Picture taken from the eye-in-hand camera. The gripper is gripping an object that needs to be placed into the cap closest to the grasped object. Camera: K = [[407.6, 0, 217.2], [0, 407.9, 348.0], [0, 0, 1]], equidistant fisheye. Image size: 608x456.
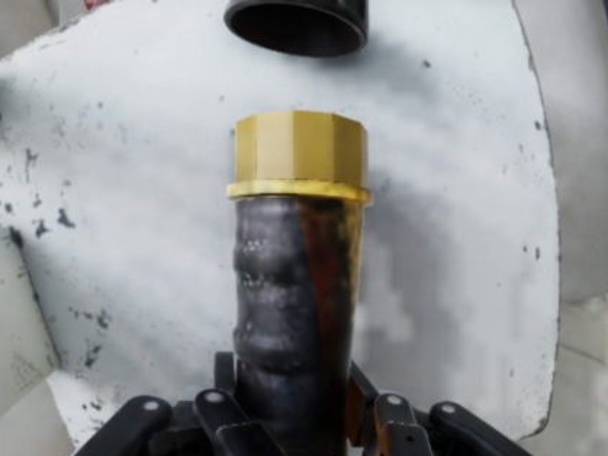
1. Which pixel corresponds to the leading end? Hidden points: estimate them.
(300, 129)
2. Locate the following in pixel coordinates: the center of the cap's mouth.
(295, 32)
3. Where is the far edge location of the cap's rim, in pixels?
(293, 53)
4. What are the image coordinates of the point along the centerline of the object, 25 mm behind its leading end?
(300, 198)
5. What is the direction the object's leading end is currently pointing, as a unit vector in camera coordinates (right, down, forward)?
[0.01, -0.96, -0.28]
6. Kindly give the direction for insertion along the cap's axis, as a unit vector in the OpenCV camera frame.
[0.15, -0.92, -0.37]
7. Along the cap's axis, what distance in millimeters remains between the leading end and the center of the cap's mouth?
38.2 mm
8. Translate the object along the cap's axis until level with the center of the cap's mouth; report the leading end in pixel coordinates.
(315, 33)
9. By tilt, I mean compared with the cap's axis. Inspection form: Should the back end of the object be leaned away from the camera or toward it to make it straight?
The back end should be leaned 5° away from the camera.
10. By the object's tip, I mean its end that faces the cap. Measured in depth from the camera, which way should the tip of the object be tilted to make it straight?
Toward the camera
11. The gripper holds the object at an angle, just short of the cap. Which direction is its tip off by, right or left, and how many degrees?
Left, 9 degrees
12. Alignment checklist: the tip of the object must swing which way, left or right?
right
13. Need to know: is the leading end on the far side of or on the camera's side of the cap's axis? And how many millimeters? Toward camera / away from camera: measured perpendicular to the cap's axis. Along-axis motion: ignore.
2.7 mm to the camera's side
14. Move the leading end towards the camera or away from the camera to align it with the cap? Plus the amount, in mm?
2.7 mm away
